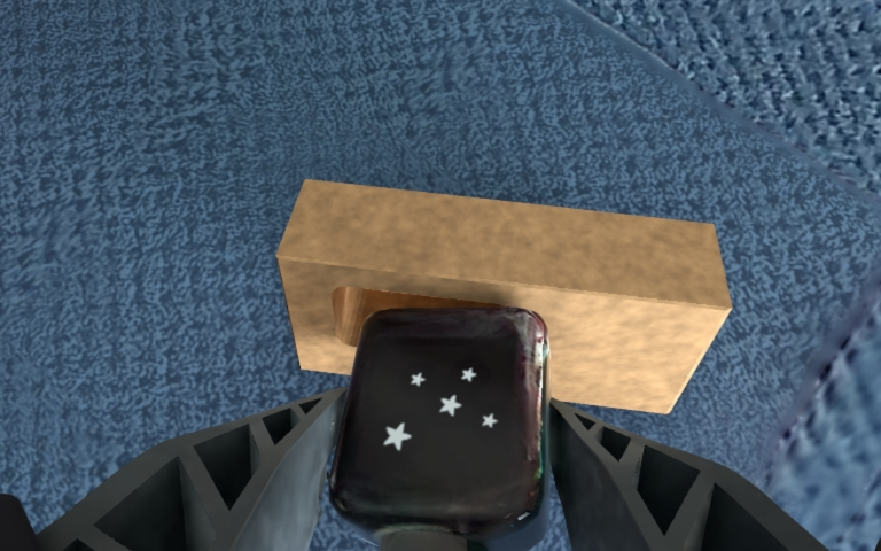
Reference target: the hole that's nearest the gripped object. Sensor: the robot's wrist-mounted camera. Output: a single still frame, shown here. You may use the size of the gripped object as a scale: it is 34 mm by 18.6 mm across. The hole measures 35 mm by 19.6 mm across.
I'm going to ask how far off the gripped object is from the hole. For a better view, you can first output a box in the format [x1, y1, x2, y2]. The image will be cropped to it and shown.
[270, 71, 750, 551]
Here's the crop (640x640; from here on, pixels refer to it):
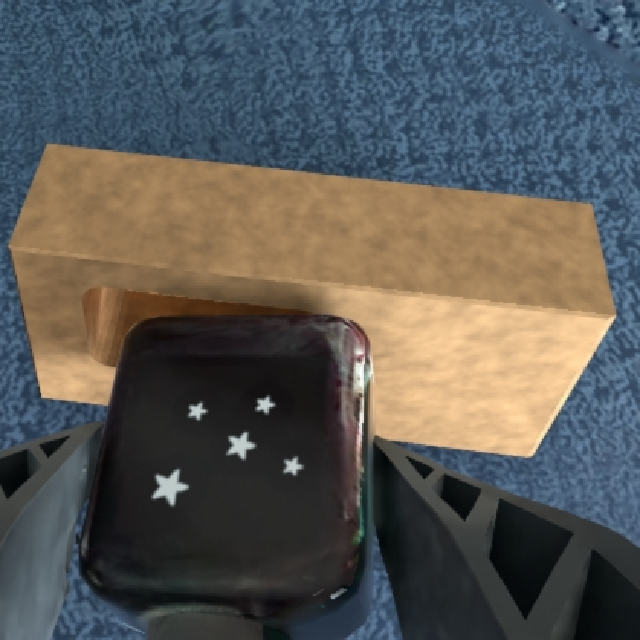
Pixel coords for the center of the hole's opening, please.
[201, 340]
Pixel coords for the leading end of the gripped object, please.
[252, 349]
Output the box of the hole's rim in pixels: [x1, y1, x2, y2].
[80, 284, 327, 391]
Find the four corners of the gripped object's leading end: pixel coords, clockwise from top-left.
[124, 314], [365, 311], [373, 382], [157, 381]
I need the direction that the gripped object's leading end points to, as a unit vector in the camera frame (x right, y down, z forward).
[0.11, -0.81, 0.58]
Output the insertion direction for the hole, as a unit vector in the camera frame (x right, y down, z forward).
[0.12, -0.74, 0.66]
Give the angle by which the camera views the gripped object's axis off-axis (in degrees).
59 degrees
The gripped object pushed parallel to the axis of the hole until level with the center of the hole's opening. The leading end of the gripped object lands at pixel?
[255, 326]
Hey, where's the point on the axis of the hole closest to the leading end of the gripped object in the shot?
[197, 362]
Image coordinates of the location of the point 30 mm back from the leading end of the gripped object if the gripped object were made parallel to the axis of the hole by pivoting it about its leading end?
[227, 551]
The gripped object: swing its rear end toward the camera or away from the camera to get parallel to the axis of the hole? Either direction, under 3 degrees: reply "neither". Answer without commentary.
Toward
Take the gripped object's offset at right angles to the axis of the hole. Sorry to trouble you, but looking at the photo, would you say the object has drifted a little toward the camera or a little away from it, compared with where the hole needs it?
toward
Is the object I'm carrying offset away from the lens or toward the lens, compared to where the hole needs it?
It's offset toward the lens.
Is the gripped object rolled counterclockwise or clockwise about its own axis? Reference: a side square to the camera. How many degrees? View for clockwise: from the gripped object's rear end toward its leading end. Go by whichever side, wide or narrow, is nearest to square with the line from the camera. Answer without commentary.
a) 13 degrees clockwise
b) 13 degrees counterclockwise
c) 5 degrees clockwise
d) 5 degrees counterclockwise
b
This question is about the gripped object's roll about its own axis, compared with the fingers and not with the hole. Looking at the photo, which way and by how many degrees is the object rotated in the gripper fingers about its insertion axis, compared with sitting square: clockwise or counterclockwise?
counterclockwise, 12°
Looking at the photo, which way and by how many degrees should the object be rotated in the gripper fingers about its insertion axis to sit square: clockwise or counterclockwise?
clockwise, 12°
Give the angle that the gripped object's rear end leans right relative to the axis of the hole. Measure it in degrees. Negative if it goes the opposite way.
1
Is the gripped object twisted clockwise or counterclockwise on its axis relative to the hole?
Counterclockwise
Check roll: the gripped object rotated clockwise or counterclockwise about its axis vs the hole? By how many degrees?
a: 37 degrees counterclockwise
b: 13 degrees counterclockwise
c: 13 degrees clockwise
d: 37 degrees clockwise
b
